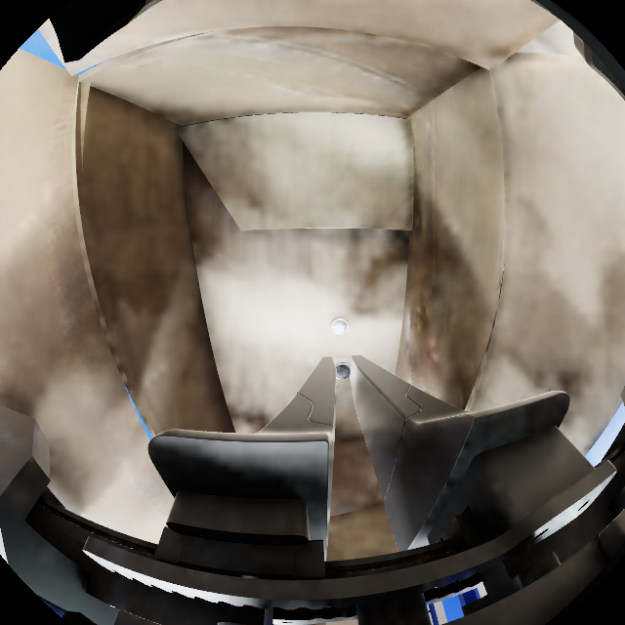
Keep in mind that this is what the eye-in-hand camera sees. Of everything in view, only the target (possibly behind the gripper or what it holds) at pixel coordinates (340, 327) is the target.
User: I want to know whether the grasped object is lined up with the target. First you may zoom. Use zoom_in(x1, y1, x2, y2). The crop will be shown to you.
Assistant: zoom_in(290, 290, 400, 400)
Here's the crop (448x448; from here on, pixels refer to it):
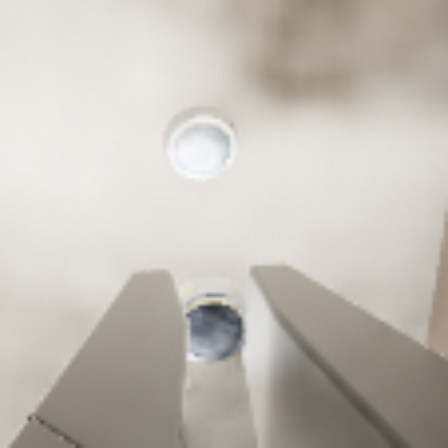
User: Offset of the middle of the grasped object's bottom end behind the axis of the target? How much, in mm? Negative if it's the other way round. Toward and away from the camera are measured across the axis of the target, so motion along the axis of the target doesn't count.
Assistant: 5
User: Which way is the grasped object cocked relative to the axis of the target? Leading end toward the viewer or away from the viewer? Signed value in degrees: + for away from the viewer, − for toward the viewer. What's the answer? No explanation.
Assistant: 5
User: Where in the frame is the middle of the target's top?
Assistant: (203, 151)
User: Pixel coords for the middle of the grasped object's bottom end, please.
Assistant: (207, 312)
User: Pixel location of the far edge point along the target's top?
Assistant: (211, 181)
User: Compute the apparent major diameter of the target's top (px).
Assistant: 72 px
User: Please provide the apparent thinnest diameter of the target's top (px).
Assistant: 64 px
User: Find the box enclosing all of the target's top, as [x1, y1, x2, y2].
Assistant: [167, 118, 239, 183]
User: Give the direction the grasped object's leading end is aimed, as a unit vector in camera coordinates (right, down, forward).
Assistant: [-0.03, -0.33, 0.94]
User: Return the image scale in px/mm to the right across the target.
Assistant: 8.5
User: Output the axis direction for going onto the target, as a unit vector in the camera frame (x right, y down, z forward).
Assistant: [-0.05, -0.40, 0.91]
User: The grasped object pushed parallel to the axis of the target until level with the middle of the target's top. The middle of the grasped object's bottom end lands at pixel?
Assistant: (178, 193)
